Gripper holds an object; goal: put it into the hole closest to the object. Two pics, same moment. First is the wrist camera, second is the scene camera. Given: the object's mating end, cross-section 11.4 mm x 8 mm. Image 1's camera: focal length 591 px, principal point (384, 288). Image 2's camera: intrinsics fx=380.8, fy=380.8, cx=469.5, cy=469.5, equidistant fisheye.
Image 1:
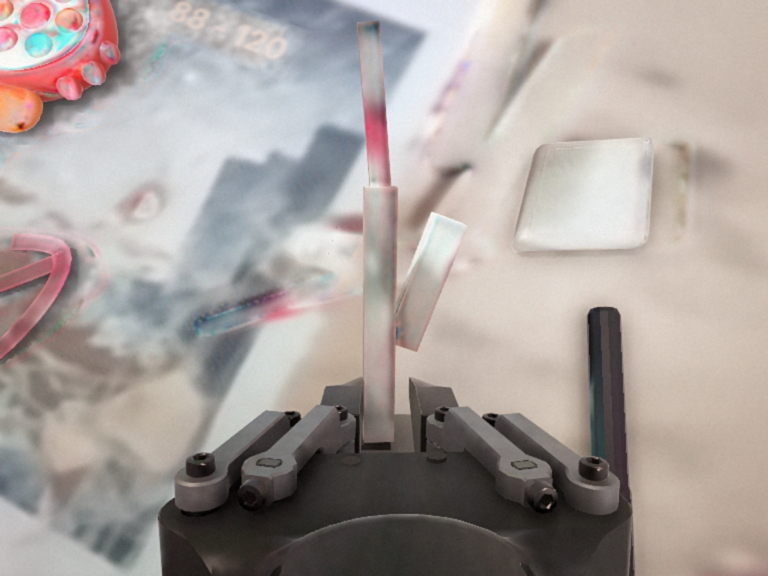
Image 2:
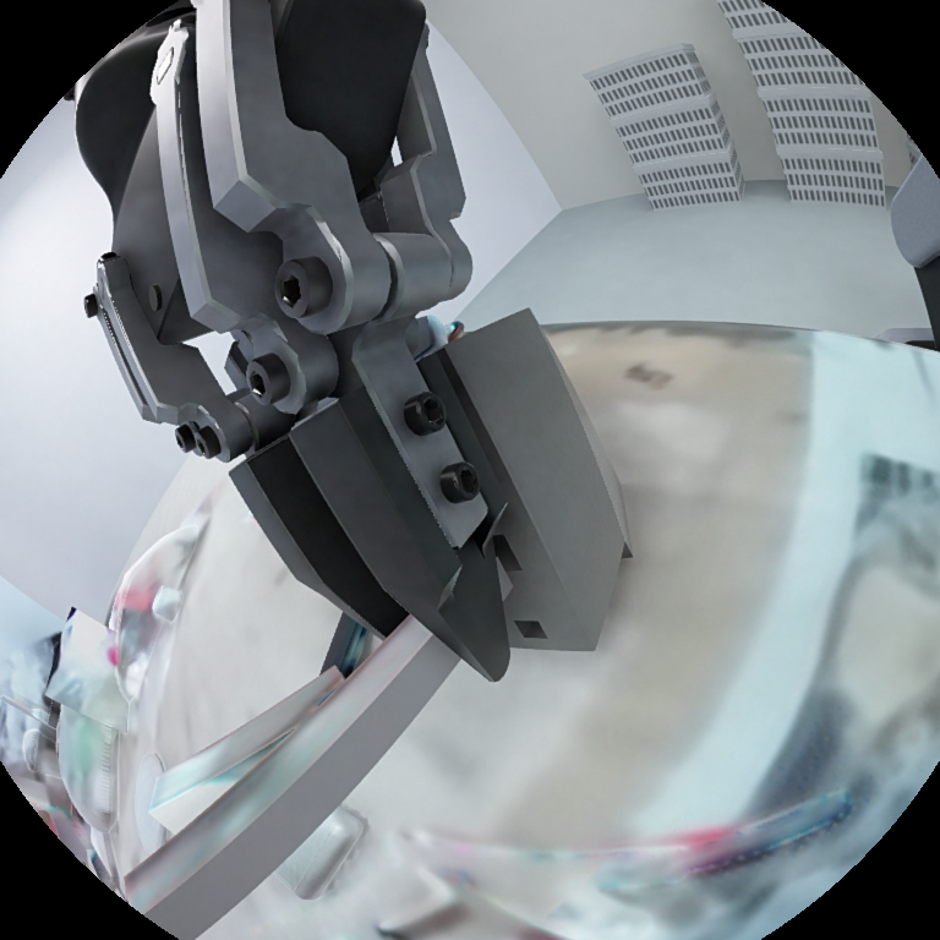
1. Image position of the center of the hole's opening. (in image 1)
(372, 445)

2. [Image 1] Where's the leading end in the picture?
(378, 437)

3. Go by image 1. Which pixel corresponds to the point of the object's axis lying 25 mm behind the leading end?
(377, 374)

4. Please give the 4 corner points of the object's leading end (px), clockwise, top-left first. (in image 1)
(362, 432), (391, 431), (394, 441), (364, 443)

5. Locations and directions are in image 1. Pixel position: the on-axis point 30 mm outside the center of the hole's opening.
(373, 364)

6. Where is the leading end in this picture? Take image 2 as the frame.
(485, 574)

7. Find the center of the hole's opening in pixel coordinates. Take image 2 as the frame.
(487, 555)

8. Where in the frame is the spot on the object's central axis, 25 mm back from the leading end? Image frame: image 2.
(421, 653)

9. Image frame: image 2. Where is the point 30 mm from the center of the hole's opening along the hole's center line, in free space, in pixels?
(411, 667)

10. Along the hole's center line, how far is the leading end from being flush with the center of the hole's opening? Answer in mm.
1.3 mm

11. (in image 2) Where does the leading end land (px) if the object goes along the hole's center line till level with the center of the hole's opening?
(488, 570)

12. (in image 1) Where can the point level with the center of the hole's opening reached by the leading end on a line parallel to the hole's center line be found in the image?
(378, 440)

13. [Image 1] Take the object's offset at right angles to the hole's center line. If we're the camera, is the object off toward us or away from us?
away from us

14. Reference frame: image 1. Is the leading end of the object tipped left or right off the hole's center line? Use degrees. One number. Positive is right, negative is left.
+1

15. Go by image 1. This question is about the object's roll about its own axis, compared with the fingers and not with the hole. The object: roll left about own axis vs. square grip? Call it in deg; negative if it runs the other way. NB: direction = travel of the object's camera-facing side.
-5

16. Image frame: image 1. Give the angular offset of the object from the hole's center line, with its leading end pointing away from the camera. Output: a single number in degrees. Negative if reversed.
+7

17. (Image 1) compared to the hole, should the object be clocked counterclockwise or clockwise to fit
clockwise
